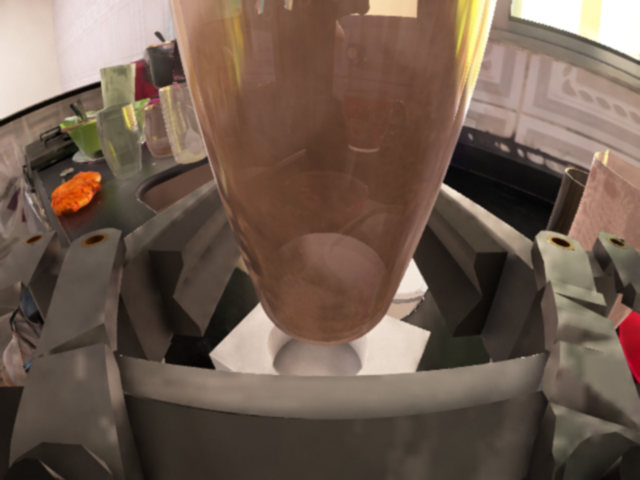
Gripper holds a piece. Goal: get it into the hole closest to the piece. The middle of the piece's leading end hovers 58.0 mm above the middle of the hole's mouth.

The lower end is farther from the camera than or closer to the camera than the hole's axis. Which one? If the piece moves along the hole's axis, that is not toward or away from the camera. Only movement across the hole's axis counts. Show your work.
Lower end at [325, 288], hole at [317, 343]
Gap along the axis ≈ 58.0 mm
Pushed straight in, it lands at [322, 363]
Its miss has a component of 19.6 px closer to the camera
Scale that way ≈ 1.52 px/mm
Offset = 19.6 / 1.52 = 12.9 mm
So: closer
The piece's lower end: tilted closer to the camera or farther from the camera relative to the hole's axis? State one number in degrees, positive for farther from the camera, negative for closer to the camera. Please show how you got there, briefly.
Lower end at [325, 288]
50 mm back along its center line: [328, 181]
If it were straight, that would be at [330, 167]
The difference has a component of 11.4 px closer to the camera
At about 1.42 px/mm, that's 11.4 / 1.42 = 8.0 mm
Its top leans asin(8.0 / 50) = 9° that way, so its lower end points farther from the camera
So: 9
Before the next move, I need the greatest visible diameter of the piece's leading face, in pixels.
128
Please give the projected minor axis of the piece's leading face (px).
105
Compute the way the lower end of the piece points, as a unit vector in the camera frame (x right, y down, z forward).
[0.00, 0.70, 0.72]
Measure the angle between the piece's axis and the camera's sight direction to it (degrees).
35
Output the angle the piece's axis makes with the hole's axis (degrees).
9
